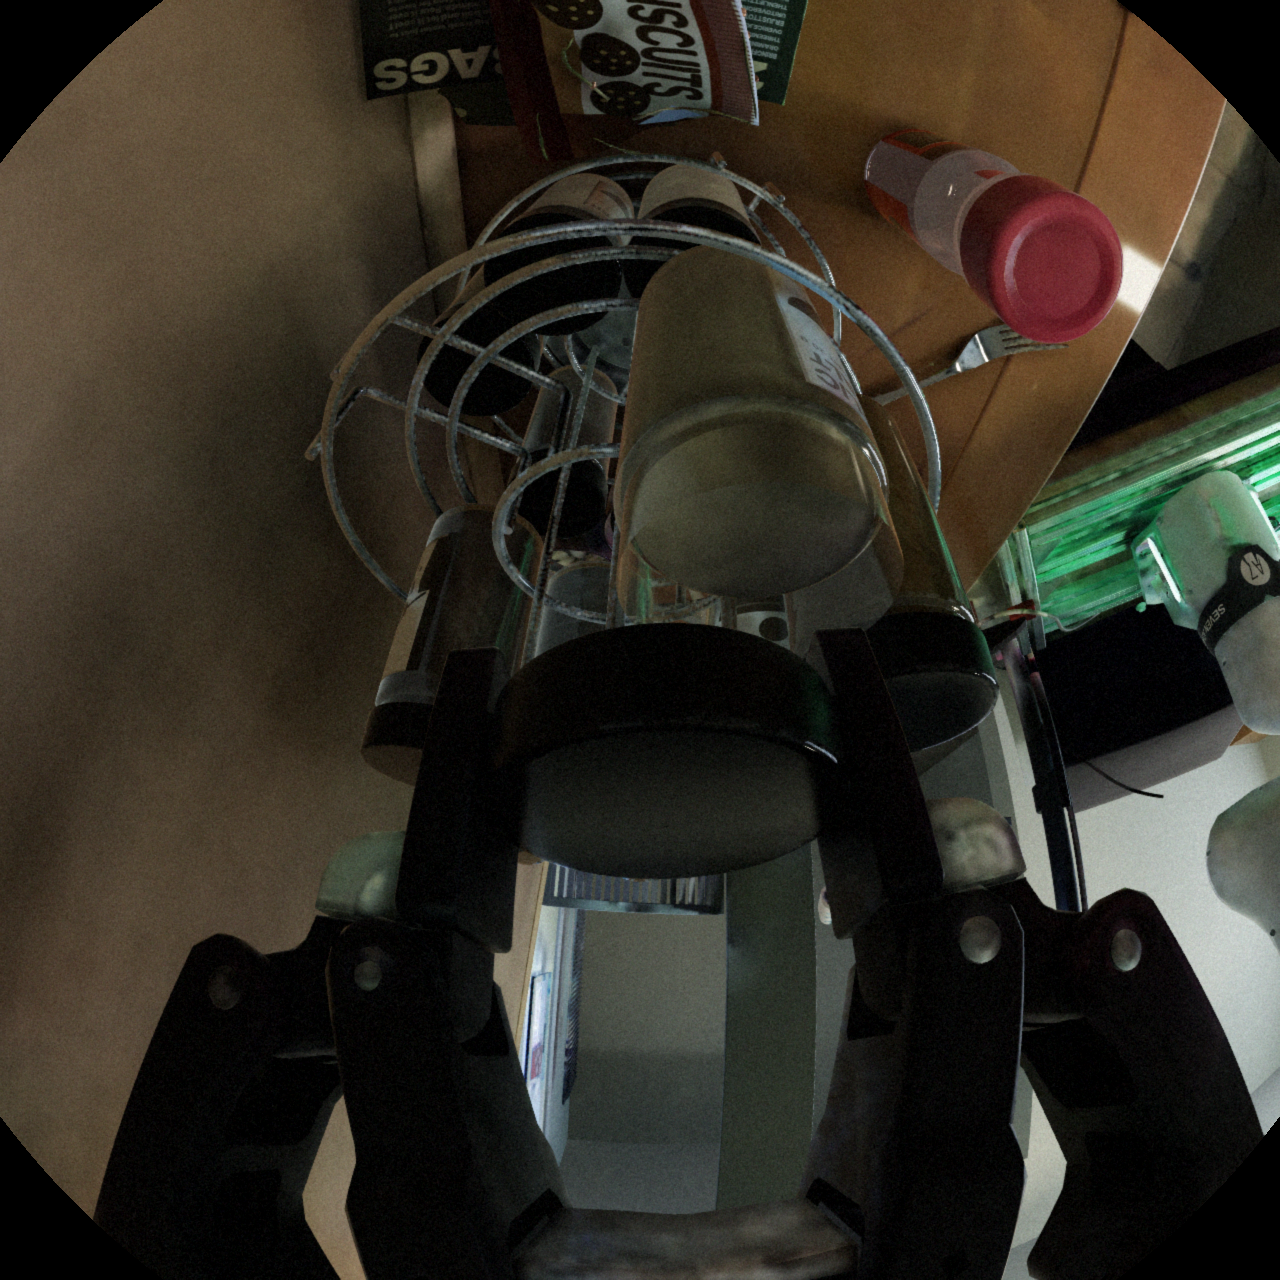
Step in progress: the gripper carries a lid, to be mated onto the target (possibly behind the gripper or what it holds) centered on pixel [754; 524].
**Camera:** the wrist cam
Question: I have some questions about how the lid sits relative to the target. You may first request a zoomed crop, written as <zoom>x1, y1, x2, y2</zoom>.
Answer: <zoom>420, 410, 990, 980</zoom>
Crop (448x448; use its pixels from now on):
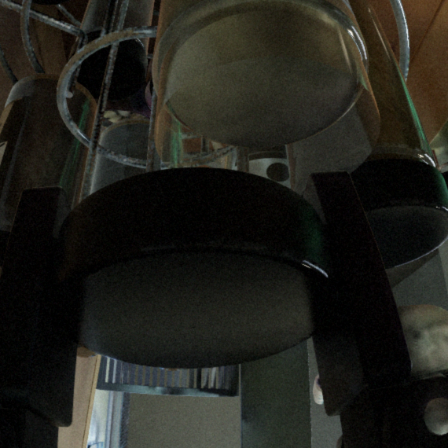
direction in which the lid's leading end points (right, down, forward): [0.00, -0.74, 0.67]
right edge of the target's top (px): x=356, y=89
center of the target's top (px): x=262, y=90
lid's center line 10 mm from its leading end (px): x=193, y=312
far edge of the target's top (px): x=260, y=148
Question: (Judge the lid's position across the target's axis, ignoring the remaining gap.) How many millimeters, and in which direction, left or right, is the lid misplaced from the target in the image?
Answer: 13.7 mm, left
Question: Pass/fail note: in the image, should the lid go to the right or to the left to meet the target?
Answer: To the right
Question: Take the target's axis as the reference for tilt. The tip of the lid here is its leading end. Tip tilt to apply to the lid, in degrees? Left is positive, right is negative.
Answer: -4°
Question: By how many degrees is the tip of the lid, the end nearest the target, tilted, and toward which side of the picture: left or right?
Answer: 4° to the left
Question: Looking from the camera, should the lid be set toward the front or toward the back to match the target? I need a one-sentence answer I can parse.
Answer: It should be set toward the front.
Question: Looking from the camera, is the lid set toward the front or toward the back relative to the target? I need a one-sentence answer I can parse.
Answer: It is set toward the back.
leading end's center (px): x=191, y=259
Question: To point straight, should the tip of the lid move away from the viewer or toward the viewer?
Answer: toward
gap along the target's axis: 0.0313 m
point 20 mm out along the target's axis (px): x=272, y=177
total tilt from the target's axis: 10°
